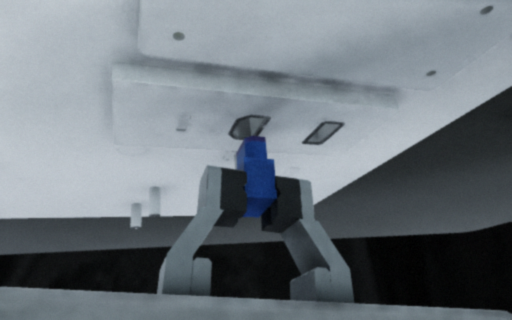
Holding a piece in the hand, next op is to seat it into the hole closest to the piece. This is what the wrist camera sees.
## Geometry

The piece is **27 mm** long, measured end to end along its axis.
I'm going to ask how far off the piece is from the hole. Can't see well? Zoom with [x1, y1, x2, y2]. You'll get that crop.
[190, 70, 360, 240]
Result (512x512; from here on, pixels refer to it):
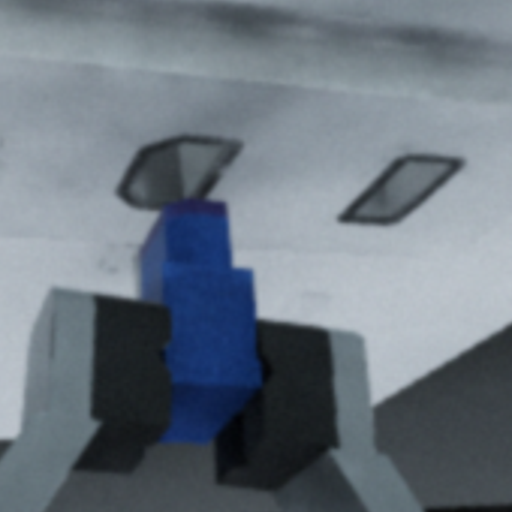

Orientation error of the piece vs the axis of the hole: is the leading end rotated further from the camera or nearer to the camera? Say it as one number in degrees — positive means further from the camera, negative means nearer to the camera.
6

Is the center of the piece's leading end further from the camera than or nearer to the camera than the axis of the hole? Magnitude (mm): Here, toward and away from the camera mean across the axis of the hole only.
nearer, 2 mm
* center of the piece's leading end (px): (178, 230)
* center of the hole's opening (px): (174, 175)
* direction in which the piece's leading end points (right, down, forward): [-0.08, -0.88, 0.46]
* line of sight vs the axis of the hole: 63°
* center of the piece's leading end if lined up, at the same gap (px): (180, 236)
